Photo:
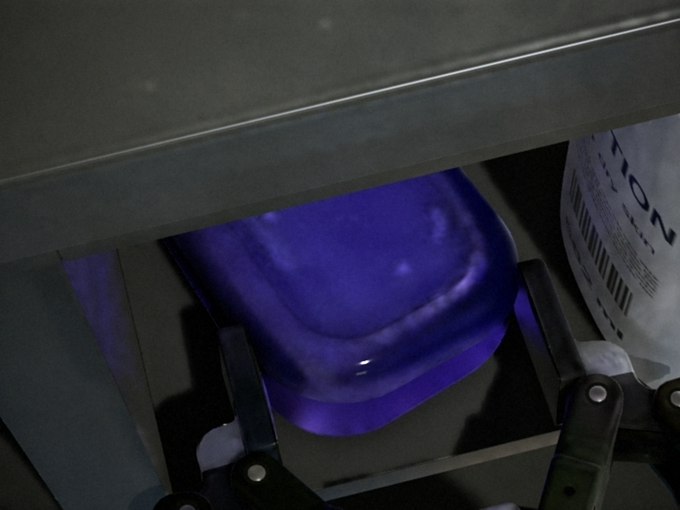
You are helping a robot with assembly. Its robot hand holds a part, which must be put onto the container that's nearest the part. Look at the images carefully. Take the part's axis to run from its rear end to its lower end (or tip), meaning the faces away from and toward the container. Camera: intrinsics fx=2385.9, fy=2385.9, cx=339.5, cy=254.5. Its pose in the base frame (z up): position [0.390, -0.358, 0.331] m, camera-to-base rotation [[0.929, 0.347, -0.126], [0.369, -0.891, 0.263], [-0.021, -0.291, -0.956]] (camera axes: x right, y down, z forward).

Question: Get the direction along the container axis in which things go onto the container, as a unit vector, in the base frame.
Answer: [0.00, 0.00, -1.00]

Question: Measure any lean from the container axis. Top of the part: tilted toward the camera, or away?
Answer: Away

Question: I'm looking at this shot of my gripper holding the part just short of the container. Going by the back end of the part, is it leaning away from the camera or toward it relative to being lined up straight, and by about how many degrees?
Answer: Away from the camera, 14°

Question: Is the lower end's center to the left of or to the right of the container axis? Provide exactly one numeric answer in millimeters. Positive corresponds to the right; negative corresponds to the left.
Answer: 0.8

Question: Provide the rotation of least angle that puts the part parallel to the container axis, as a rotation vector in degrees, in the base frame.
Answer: [13, 5, 0]

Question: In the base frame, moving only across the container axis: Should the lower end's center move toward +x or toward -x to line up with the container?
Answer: -x
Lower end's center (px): (318, 207)
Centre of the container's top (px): (317, 224)
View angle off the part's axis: 32°
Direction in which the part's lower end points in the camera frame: [0.01, 0.51, 0.86]
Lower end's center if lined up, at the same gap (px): (315, 206)
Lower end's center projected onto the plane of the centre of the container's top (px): (320, 225)
